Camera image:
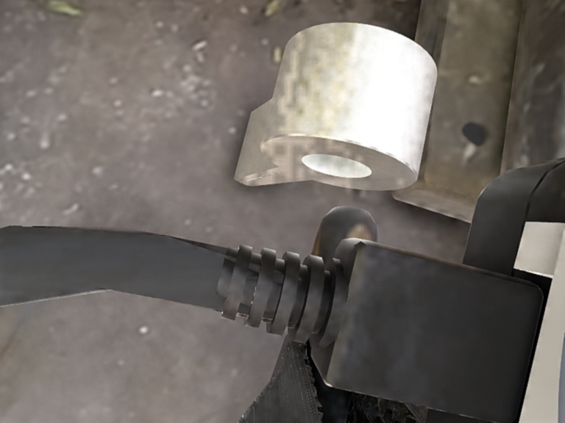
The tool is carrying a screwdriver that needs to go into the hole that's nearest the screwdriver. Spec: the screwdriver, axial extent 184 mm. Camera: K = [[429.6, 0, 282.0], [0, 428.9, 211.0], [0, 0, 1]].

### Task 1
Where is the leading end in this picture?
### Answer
(351, 211)
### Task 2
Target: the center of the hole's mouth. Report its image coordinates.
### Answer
(336, 166)
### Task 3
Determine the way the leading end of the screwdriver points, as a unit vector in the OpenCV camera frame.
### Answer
[0.21, -0.90, 0.39]
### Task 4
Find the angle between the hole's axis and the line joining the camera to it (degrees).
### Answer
73.7°
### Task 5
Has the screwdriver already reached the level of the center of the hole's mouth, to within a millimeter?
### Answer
No
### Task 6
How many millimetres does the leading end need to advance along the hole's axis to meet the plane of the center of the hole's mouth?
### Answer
14.9 mm
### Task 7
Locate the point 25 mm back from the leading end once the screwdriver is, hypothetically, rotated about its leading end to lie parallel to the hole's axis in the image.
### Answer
(337, 277)
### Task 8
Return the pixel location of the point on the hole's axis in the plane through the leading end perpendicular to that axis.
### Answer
(327, 204)
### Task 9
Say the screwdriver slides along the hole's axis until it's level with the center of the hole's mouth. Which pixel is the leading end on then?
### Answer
(359, 174)
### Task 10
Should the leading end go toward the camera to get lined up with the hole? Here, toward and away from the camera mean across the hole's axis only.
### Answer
Yes
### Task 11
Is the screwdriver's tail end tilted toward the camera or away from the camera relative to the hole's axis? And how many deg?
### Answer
Toward, 13.8°
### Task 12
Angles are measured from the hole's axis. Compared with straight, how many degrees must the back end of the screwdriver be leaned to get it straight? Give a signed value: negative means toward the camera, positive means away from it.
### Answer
+13.8°
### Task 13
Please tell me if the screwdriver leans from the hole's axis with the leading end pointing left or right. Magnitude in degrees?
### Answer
Left, 2.0°
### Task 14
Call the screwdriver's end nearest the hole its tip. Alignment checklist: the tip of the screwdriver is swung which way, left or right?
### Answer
left
